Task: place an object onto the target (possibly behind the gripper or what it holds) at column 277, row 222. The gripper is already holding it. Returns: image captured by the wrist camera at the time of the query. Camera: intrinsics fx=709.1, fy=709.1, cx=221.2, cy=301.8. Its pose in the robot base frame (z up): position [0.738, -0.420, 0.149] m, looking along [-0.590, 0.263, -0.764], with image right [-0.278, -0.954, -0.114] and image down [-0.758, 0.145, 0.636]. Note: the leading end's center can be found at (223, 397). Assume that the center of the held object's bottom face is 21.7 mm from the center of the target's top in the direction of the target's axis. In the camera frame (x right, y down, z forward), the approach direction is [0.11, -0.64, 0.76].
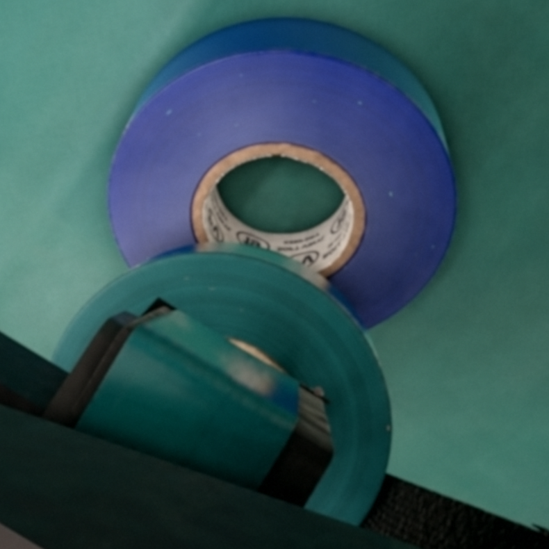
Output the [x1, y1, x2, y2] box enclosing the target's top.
[107, 51, 457, 347]
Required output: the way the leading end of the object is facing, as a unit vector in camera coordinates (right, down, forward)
[0.12, -0.19, 0.97]
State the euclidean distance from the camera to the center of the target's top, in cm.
15.5 cm
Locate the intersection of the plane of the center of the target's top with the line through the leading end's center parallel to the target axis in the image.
(233, 333)
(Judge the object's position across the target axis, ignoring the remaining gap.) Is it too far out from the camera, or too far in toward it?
Too far out from the camera, 33.8 mm.
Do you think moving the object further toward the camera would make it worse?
No
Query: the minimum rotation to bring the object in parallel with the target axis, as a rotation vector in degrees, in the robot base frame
[-7, -28, 0]
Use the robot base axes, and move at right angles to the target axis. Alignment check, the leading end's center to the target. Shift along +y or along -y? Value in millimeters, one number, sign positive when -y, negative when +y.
18.2
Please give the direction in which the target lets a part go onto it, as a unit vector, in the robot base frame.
[0.00, 0.00, -1.00]
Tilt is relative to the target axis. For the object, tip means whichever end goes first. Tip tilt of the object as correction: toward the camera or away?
As correction, the tip should be tilted 28° toward the camera.
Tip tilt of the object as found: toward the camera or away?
As found, the tip is tilted 28° away from the camera.
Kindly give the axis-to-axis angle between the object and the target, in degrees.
29
